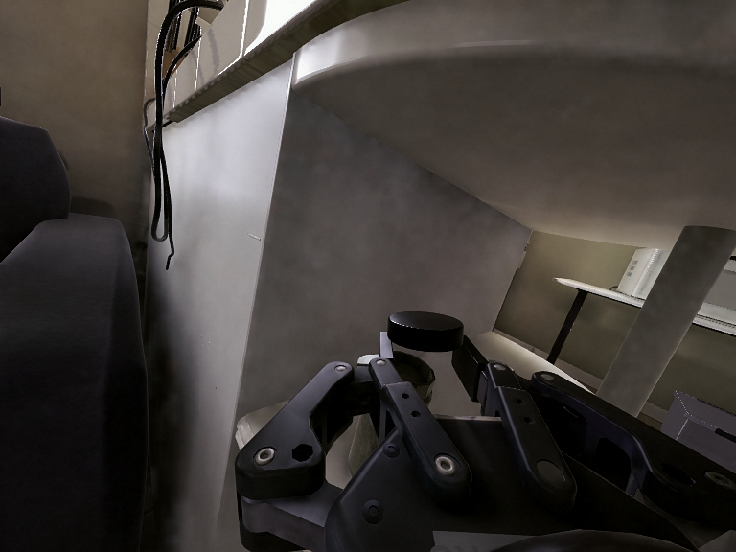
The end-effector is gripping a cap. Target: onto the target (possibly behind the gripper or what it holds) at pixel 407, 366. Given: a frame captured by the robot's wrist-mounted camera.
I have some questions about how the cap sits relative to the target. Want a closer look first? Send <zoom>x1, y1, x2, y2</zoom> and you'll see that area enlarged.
<zoom>320, 270, 480, 430</zoom>
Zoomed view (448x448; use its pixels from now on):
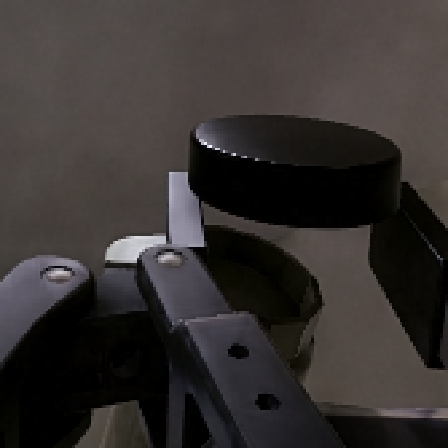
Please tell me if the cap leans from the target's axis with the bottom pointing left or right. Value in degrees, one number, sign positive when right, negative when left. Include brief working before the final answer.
Bottom at (290, 190)
10 mm back along its center line: (292, 145)
If it were straight, that would be at (303, 149)
The difference has a component of 11.7 px left
At about 4.75 px/mm, that's 11.7 / 4.75 = 2.5 mm
Its top leans asin(2.5 / 10) = 14° that way, so its bottom points right
Final answer: +14
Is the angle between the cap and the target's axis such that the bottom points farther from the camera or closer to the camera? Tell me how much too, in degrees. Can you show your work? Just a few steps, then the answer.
If it were straight, the cap would be seen about 68° from end-on
It's seen about 72° from end-on
Its top leans 72 - 68 = 4° farther from the camera, so its bottom points closer to the camera
Final answer: closer, 4°
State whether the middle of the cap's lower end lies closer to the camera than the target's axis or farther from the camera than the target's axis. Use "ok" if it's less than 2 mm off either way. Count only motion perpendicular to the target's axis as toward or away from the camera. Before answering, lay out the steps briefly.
Bottom at (290, 190), target at (244, 269)
Gap along the axis ≈ 27.1 mm
Pushed straight on, it lands at (255, 295)
Its miss has a component of 19.6 px closer to the camera
Scale that way ≈ 2.18 px/mm
Offset = 19.6 / 2.18 = 9.0 mm
Final answer: closer
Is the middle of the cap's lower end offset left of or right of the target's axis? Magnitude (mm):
right, 4.2 mm
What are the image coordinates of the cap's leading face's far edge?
(299, 162)
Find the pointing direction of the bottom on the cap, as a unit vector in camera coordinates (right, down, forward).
[-0.04, 1.00, 0.09]
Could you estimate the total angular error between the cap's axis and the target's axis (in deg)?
15°
